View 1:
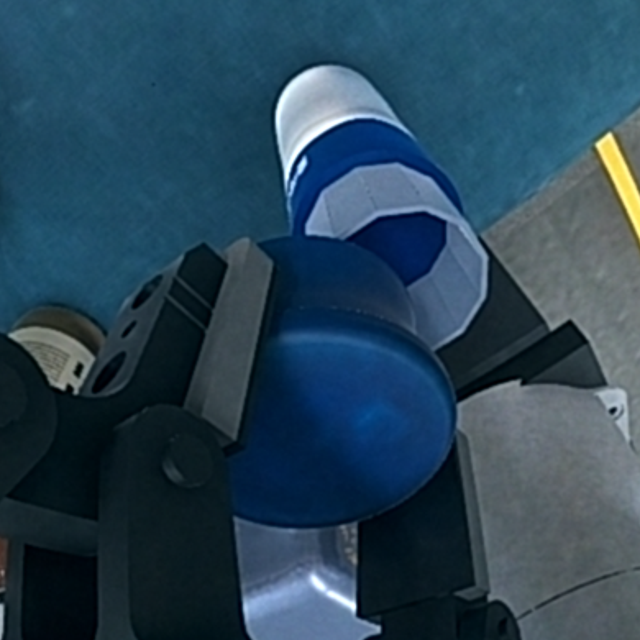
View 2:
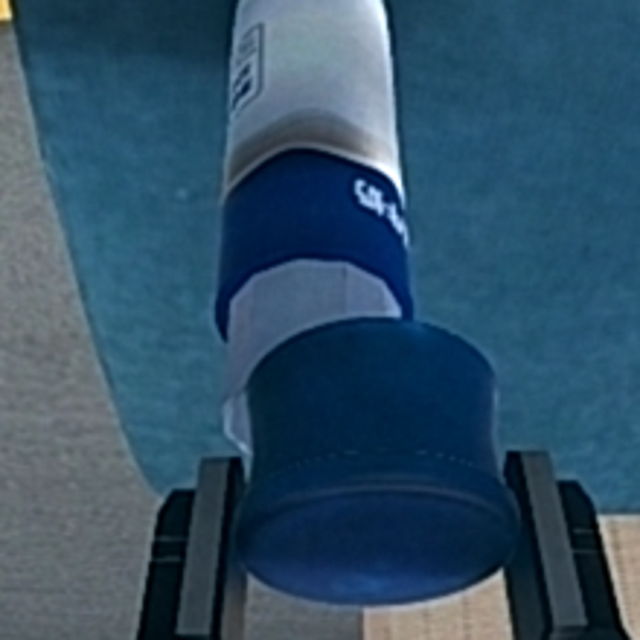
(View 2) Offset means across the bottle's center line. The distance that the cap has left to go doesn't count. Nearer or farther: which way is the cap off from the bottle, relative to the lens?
Nearer

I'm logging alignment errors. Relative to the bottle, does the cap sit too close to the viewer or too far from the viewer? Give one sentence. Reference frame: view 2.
It sits too close to the viewer.

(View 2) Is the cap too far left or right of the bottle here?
right

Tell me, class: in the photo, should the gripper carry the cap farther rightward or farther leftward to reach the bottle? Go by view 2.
It should carry it farther leftward.
